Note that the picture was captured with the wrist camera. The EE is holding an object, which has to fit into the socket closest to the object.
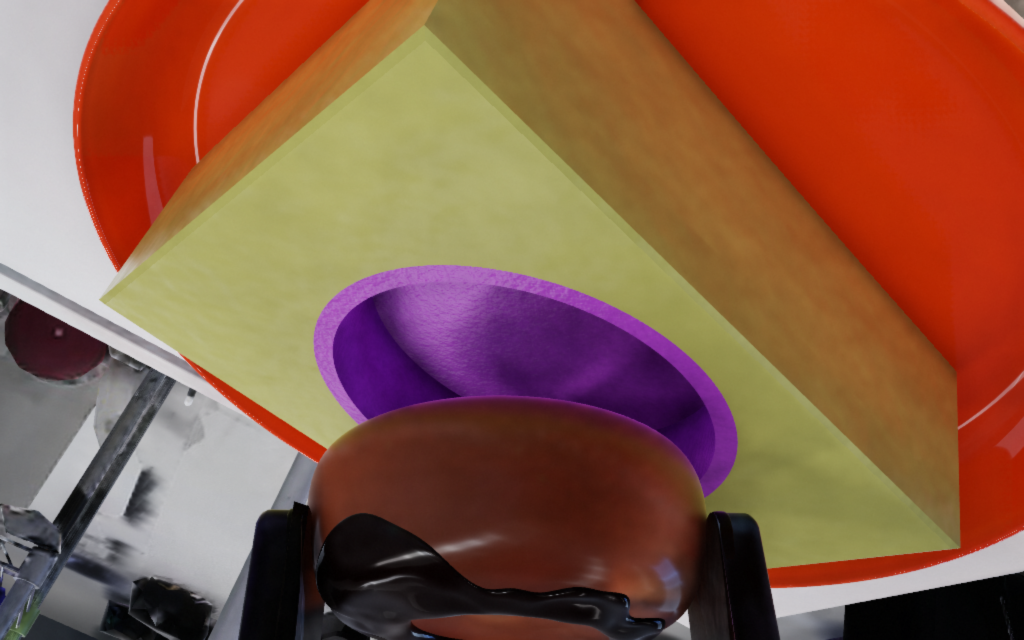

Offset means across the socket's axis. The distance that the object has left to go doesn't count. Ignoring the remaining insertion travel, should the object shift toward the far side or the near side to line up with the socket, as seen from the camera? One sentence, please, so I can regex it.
It should shift toward the near side.

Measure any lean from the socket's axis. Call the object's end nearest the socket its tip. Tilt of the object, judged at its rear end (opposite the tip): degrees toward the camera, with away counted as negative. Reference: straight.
-5°

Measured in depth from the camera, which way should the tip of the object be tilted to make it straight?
Away from the camera

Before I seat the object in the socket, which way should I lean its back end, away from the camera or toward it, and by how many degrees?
Toward the camera, by 5 degrees.

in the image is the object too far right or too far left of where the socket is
too far right

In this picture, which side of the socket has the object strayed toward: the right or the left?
It has strayed toward the right.

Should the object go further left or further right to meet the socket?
left

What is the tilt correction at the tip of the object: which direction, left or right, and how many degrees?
Right, 15°

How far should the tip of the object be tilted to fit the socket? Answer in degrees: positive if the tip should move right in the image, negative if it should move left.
+15°
